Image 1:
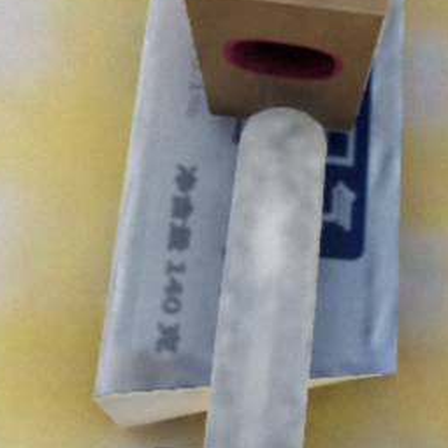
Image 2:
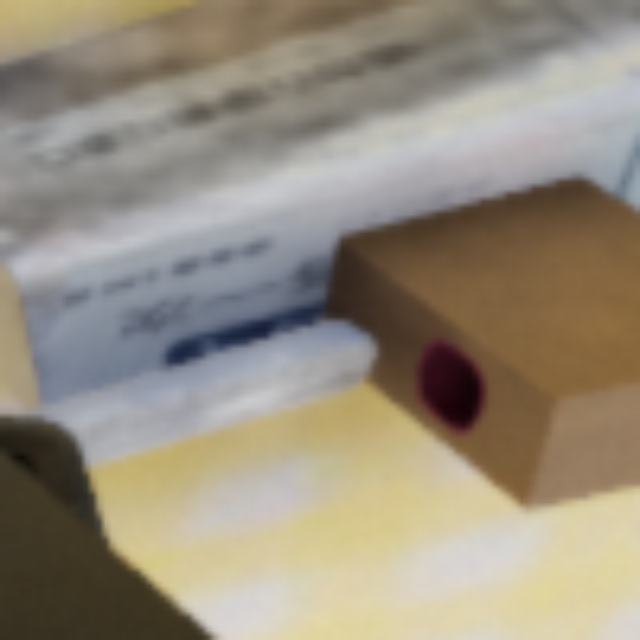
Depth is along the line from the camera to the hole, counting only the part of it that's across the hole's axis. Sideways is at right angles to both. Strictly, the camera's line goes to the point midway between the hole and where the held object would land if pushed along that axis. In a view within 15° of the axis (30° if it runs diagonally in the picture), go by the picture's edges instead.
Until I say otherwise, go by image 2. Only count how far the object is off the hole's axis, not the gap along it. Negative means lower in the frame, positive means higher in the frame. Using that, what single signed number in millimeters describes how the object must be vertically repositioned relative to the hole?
-8.6 mm

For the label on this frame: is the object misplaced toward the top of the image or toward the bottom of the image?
Top

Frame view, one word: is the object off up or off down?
up

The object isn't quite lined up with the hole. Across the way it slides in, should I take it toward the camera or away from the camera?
toward

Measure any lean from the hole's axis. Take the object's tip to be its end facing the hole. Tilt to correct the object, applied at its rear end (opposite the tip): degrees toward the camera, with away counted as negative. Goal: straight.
-2°

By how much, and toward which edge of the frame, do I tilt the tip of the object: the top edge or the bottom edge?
2° toward the bottom edge

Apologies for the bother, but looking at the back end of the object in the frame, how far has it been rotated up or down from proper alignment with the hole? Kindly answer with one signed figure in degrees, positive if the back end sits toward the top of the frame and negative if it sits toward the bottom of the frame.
-2°
